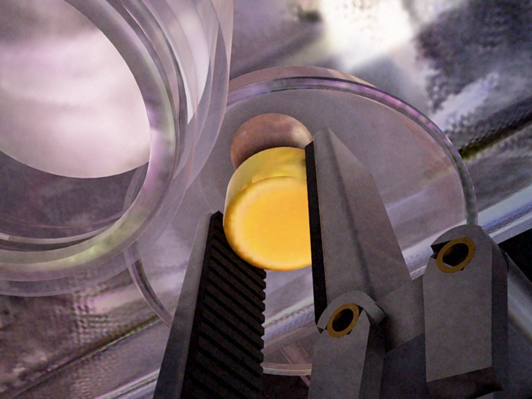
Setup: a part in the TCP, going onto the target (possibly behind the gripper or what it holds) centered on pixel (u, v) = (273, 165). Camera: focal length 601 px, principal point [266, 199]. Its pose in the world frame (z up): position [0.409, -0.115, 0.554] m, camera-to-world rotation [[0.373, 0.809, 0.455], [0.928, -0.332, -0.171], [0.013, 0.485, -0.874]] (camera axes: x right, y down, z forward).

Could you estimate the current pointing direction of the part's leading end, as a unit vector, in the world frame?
[-0.10, 0.04, -0.99]
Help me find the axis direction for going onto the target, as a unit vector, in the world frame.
[0.00, 0.00, -1.00]
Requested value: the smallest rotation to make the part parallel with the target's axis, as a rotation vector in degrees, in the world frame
[-2, -6, 0]
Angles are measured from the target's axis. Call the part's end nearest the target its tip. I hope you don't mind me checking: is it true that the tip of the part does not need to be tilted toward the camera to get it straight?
Yes
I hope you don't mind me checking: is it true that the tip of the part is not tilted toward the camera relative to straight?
No
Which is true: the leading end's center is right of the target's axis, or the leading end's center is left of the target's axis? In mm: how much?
Right, 2.0 mm
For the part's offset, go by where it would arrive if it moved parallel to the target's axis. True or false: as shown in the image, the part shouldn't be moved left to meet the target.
False
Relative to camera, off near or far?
Far
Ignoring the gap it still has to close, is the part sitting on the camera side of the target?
No
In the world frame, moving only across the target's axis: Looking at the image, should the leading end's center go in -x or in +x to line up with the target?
-x
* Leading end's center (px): [282, 195]
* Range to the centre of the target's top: 16.9 cm
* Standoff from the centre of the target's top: 5.6 mm
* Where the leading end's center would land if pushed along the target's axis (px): [281, 186]
